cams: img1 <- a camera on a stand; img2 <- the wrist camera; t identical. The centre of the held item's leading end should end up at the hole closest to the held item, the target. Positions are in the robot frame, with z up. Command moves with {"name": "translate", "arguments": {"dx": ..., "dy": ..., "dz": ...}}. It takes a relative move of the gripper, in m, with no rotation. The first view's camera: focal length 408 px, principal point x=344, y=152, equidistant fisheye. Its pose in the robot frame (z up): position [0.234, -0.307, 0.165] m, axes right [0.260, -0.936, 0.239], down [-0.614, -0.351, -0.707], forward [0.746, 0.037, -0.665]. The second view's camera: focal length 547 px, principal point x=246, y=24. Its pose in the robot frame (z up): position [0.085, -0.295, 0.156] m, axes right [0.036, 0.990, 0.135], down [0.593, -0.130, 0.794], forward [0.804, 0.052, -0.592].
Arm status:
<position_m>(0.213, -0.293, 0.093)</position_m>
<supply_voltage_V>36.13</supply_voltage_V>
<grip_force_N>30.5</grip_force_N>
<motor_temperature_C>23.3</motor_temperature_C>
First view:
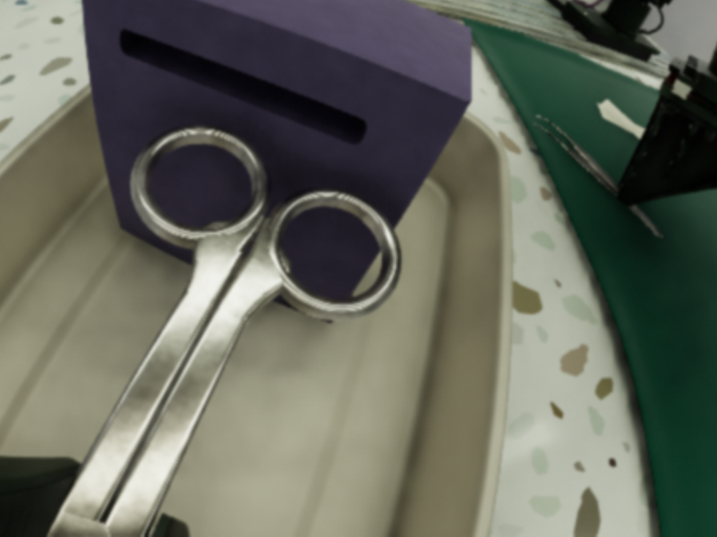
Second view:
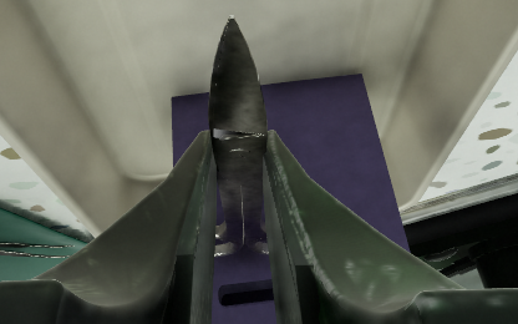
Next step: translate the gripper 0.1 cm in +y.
{"name": "translate", "arguments": {"dx": 0.000, "dy": 0.001, "dz": 0.000}}
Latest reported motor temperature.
23.3 C
